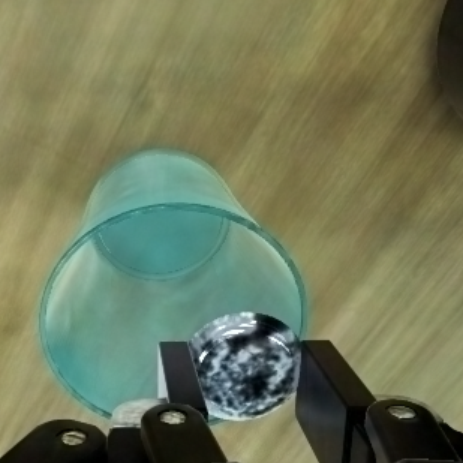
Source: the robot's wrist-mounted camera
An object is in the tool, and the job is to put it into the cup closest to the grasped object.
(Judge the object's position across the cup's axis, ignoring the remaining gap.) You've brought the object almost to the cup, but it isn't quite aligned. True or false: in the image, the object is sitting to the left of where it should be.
False
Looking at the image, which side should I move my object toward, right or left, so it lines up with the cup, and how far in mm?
Left, 16.2 mm
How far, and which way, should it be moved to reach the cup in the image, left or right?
16.2 mm left
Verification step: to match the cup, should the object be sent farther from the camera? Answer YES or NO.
YES
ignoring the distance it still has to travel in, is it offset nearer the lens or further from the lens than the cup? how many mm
nearer the lens, 4.6 mm
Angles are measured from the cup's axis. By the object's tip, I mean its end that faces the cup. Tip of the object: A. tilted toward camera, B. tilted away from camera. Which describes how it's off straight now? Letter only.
B
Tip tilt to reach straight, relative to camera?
4° toward the camera.
